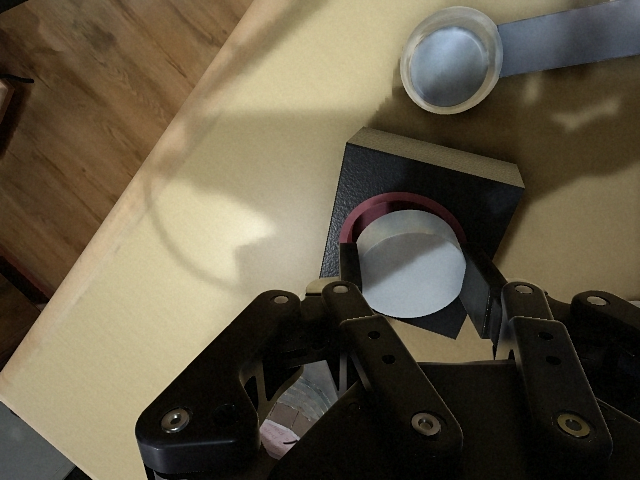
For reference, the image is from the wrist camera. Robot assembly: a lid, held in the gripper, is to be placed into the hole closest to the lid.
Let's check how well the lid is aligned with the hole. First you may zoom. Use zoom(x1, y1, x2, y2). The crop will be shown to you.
zoom(310, 90, 530, 310)
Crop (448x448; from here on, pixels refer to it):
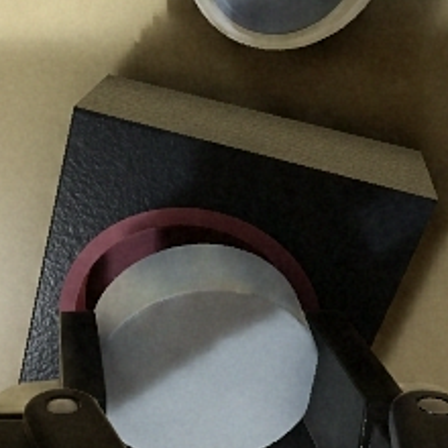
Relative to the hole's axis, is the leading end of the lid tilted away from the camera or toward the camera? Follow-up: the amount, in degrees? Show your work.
Leading end at (193, 334)
10 mm back along its center line: (200, 363)
If it were straight, that would be at (187, 357)
The difference has a component of 2.9 px away from the camera
At about 4.25 px/mm, that's 2.9 / 4.25 = 0.7 mm
Its tail end leans asin(0.7 / 10) = 4° that way, so its leading end points toward the camera
=> Toward, 4°
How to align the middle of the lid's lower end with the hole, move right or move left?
Left
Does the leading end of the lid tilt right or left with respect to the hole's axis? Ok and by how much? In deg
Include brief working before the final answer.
Leading end at (193, 334)
10 mm back along its center line: (200, 363)
If it were straight, that would be at (187, 357)
The difference has a component of 13.9 px right
At about 5.08 px/mm, that's 13.9 / 5.08 = 2.7 mm
Its tail end leans asin(2.7 / 10) = 16° that way, so its leading end points left
=> Left, 16°
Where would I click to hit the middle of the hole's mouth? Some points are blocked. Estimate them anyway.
(184, 330)
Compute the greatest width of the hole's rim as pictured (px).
231 px
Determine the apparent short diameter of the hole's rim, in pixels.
198 px
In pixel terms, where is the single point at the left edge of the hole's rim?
(76, 300)
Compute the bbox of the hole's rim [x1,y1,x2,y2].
[75, 224, 304, 425]
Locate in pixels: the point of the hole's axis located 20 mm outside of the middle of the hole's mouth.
(170, 377)
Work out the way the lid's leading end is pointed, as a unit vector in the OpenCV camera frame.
[0.05, -0.56, 0.83]
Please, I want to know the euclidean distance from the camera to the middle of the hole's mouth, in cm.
18.5 cm
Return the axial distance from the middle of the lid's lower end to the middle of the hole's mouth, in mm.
6.7 mm
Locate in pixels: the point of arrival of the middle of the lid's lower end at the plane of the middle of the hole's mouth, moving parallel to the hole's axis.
(197, 319)
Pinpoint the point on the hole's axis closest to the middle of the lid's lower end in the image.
(179, 345)
